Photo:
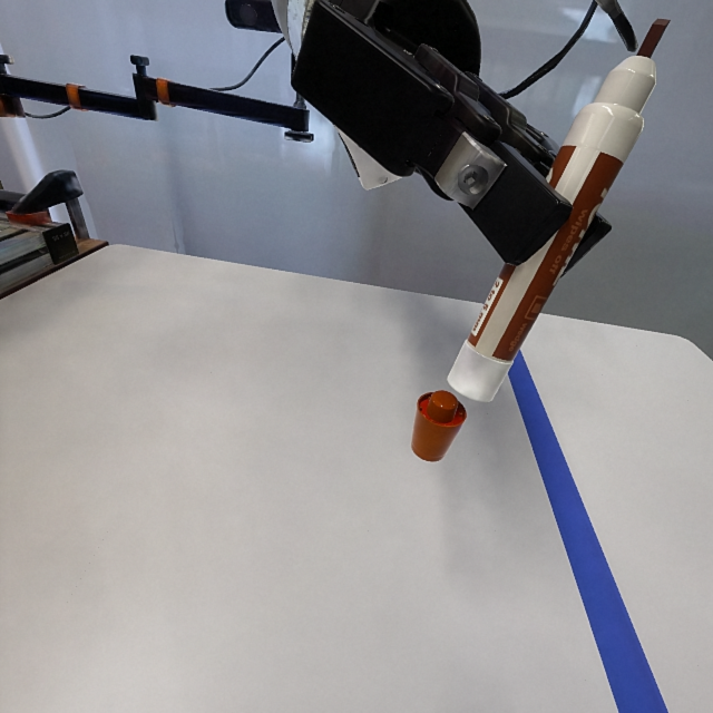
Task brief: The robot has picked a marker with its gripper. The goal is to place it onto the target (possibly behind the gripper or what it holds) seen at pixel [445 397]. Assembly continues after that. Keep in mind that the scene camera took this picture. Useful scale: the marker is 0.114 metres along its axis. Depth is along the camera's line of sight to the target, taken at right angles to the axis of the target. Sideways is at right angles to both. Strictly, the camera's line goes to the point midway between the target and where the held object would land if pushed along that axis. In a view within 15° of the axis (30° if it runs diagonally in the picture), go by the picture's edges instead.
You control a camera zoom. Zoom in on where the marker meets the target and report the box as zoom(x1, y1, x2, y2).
zoom(410, 280, 550, 420)
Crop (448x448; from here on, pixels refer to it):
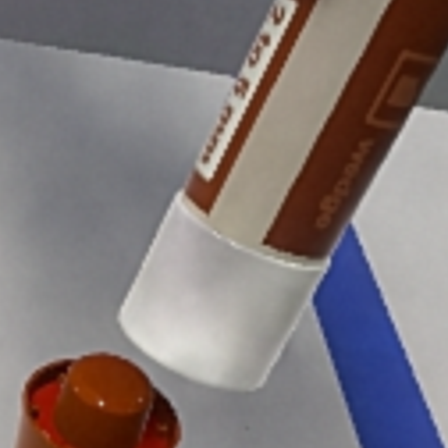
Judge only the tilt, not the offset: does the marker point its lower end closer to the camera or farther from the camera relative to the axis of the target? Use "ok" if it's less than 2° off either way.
closer
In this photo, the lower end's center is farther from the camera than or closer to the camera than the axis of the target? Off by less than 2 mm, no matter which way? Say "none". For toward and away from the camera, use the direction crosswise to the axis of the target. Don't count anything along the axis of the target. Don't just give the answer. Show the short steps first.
Lower end at (189, 347), target at (113, 376)
Gap along the axis ≈ 2.7 mm
Pushed straight on, it lands at (182, 364)
Its miss has a component of 35.4 px farther from the camera
Scale that way ≈ 5.19 px/mm
Offset = 35.4 / 5.19 = 6.8 mm
=> farther
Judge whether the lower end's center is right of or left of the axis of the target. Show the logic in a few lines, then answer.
Lower end at (189, 347), target at (113, 376)
Gap along the axis ≈ 2.7 mm
Pushed straight on, it lands at (182, 364)
Its miss has a component of 61.2 px right
Scale that way ≈ 8.85 px/mm
Offset = 61.2 / 8.85 = 6.9 mm
=> right
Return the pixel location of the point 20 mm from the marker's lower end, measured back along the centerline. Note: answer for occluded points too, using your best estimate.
(267, 198)
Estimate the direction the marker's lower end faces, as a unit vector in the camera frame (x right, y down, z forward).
[-0.31, 0.86, 0.41]
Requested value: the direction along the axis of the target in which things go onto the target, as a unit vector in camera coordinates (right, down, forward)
[-0.12, 0.80, 0.58]
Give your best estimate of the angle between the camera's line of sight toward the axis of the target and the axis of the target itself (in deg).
52
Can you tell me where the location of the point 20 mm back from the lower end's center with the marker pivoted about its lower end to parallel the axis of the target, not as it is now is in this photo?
(244, 207)
